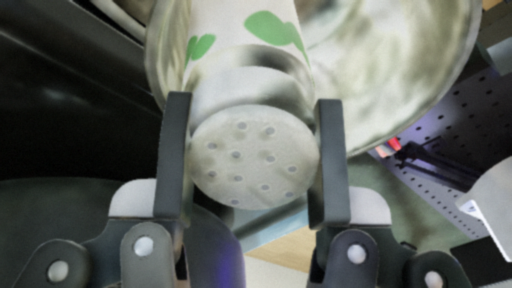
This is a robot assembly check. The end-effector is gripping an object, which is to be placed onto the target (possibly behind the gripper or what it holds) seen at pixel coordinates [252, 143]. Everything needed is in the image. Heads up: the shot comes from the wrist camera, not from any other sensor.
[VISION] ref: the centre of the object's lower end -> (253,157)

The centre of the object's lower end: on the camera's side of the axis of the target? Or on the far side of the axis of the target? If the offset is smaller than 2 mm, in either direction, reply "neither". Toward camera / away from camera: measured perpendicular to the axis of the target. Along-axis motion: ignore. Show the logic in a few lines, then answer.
Leading end at (253,157), target at (252,143)
Gap along the axis ≈ 4.9 mm
Pushed straight on, it lands at (252,144)
Its miss has a component of 0.9 px away from the camera
Scale that way ≈ 2.01 px/mm
Offset = 0.9 / 2.01 = 0.4 mm
So: neither

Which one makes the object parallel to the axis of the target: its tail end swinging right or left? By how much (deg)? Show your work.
Leading end at (253,157)
10 mm back along its center line: (253,180)
If it were straight, that would be at (256,185)
The difference has a component of 2.5 px left
At about 3.54 px/mm, that's 2.5 / 3.54 = 0.7 mm
Its tail end leans asin(0.7 / 10) = 4° that way, so its leading end points right
So: 4° right

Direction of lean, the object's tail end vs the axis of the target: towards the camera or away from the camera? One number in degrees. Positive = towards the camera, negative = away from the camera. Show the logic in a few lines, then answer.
Leading end at (253,157)
10 mm back along its center line: (253,180)
If it were straight, that would be at (256,185)
The difference has a component of 3.8 px towards the camera
At about 1.89 px/mm, that's 3.8 / 1.89 = 2.0 mm
Its tail end leans asin(2.0 / 10) = 12° that way, so its leading end points away from the camera
So: 12
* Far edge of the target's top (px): (256,179)
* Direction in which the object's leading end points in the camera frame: [0.01, -0.64, 0.77]
